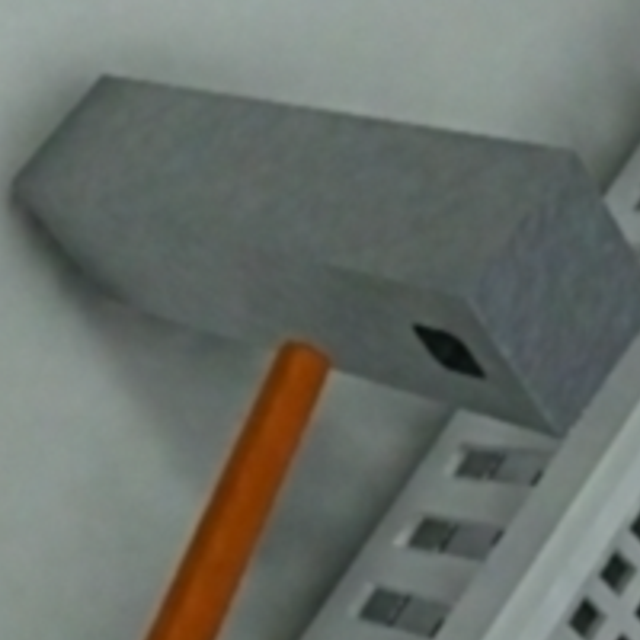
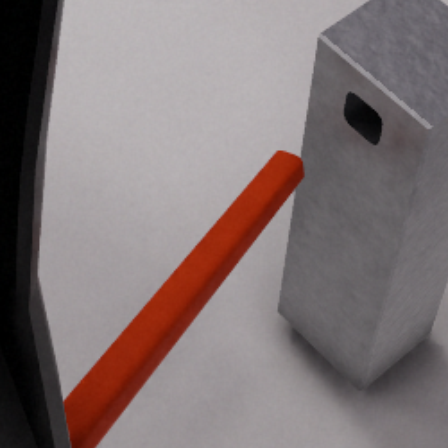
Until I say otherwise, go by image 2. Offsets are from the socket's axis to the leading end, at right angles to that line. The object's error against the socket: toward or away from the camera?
Away
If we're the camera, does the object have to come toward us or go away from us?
toward us
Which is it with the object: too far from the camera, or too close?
Too far from the camera, 9.8 mm.
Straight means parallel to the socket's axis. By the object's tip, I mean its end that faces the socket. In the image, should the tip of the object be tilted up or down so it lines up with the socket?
down
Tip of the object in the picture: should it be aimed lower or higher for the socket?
lower
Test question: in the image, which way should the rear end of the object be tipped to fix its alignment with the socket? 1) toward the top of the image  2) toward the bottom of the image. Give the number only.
1
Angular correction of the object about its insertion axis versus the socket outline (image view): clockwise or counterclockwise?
clockwise
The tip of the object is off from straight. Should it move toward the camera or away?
toward
